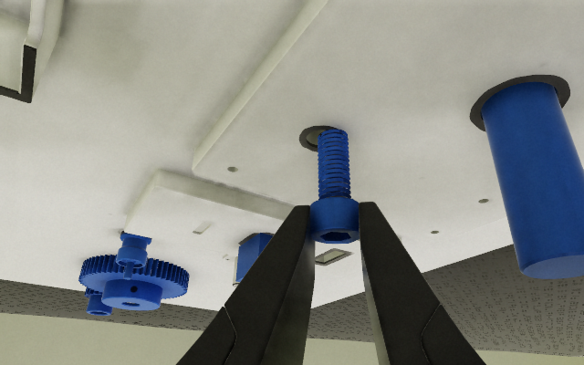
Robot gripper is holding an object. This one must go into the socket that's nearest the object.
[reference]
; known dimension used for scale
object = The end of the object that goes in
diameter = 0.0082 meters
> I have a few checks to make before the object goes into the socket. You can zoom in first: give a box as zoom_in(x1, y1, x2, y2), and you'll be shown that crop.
zoom_in(240, 90, 390, 240)
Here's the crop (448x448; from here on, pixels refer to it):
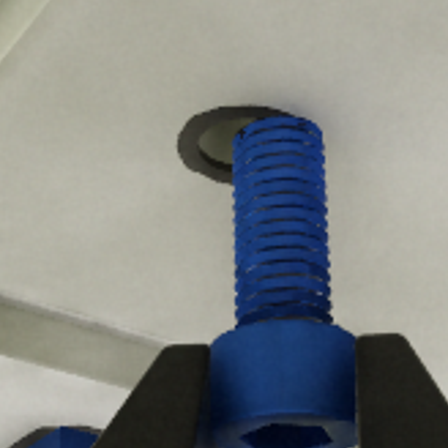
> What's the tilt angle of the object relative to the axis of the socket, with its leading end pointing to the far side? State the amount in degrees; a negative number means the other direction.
-4
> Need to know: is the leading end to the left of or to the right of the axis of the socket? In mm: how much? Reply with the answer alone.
3 mm right
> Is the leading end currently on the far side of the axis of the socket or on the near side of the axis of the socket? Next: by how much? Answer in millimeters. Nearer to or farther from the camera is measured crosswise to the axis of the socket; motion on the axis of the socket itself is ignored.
2 mm to the near side
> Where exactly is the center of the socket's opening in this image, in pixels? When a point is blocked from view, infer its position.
(245, 146)
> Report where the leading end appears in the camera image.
(277, 139)
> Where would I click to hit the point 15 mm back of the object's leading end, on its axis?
(282, 290)
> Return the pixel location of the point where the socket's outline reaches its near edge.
(244, 118)
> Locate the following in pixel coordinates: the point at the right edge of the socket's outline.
(293, 145)
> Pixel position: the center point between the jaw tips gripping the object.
(297, 361)
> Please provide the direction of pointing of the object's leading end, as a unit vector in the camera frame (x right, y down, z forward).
[0.01, -0.91, 0.42]
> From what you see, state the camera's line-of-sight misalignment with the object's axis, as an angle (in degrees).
59
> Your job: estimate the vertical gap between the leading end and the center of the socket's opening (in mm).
1
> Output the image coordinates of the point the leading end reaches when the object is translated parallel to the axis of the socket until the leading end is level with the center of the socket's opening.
(277, 133)
